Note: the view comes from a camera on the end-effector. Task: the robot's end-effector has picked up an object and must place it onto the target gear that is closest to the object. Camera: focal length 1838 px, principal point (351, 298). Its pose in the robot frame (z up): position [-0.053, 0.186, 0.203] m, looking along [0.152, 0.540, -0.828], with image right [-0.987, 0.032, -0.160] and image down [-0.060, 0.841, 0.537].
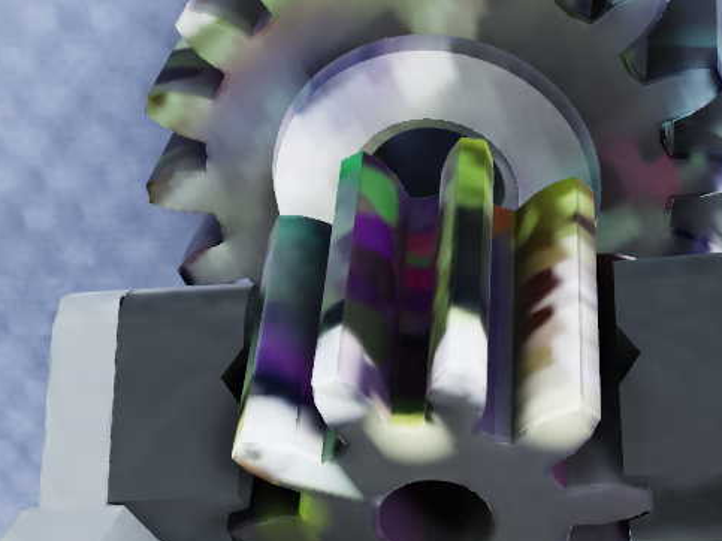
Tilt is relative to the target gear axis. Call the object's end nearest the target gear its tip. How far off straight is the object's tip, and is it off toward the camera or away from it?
7°, toward the camera
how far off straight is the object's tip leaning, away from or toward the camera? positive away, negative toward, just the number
-7°
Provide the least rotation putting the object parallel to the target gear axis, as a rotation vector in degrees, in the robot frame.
[8, 4, 0]
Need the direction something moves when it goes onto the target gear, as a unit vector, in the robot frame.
[0.00, 0.00, -1.00]
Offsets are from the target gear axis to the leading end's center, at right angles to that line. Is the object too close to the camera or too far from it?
Too far
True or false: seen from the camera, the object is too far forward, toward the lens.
False
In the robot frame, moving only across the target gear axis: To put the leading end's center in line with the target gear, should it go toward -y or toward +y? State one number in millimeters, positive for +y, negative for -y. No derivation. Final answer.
-3.2
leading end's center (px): (448, 287)
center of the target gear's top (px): (431, 196)
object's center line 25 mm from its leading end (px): (434, 522)
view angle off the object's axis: 41 degrees
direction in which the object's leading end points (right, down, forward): [0.08, -0.66, 0.75]
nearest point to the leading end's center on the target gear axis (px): (418, 250)
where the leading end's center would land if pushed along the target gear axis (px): (460, 231)
